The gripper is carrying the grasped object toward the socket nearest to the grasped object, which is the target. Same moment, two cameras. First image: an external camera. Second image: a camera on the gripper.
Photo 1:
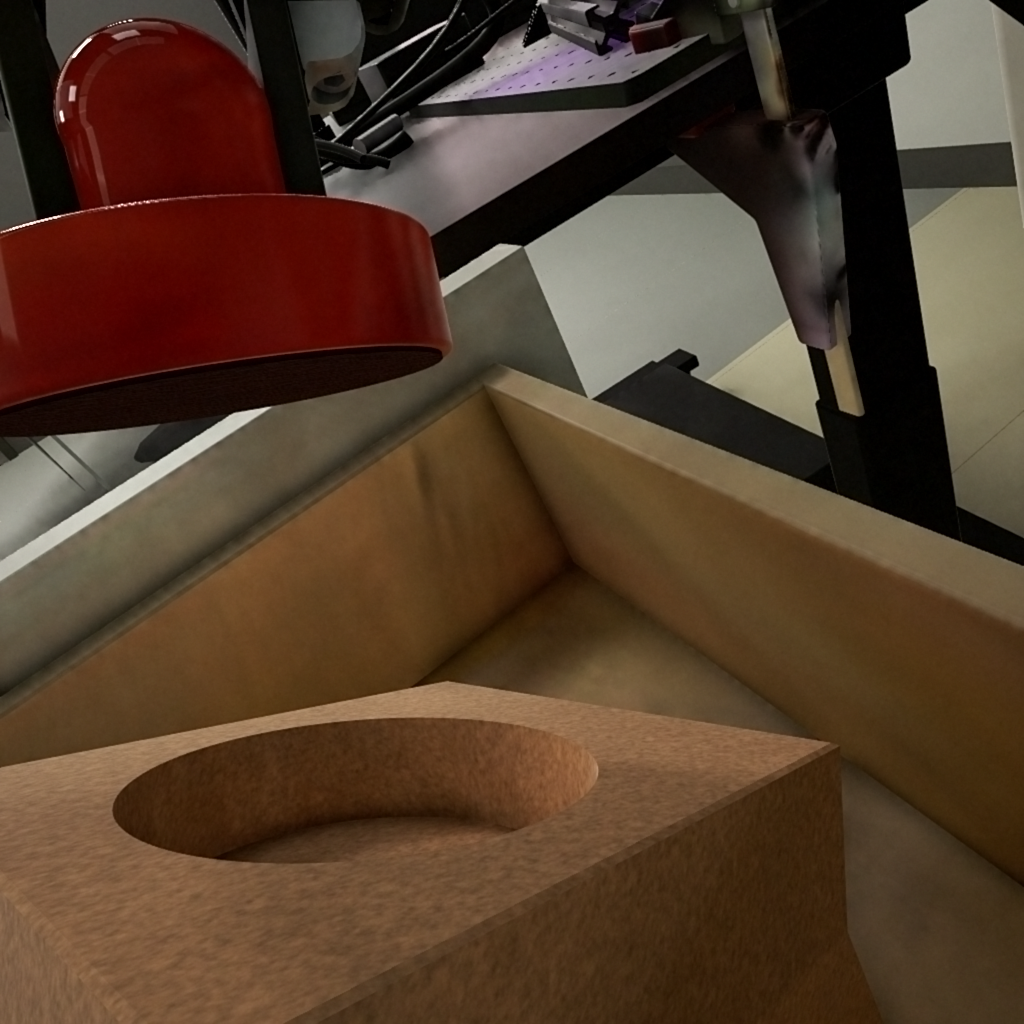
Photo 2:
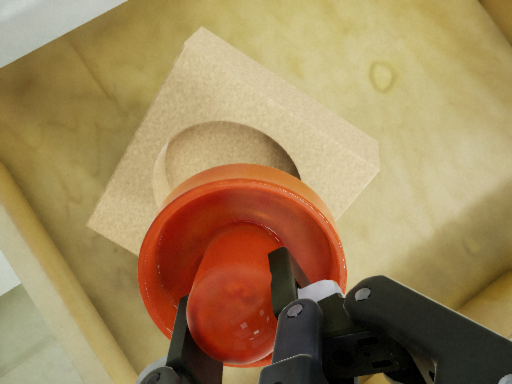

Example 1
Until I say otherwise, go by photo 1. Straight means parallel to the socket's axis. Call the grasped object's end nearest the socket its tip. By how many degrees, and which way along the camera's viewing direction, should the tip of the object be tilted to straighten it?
6° toward the camera

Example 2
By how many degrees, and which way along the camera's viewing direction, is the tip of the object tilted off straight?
6° away from the camera

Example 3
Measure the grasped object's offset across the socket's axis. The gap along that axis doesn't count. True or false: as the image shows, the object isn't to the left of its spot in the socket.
False

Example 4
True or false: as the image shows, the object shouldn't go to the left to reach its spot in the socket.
True

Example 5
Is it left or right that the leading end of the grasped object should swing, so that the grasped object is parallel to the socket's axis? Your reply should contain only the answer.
left
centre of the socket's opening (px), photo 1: [368, 769]
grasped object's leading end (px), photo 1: [231, 396]
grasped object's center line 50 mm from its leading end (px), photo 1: [159, 81]
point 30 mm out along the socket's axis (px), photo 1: [365, 587]
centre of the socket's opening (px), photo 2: [226, 192]
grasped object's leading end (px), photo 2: [244, 255]
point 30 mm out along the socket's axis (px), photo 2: [213, 224]
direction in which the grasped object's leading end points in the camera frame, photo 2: [0.02, -0.32, 0.95]
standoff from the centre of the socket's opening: 62 mm
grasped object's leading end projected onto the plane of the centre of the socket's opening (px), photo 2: [266, 181]
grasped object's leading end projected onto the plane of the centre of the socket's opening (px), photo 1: [234, 778]

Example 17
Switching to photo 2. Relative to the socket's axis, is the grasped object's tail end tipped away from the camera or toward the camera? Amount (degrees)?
toward, 12°

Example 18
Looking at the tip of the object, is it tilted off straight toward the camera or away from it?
Away
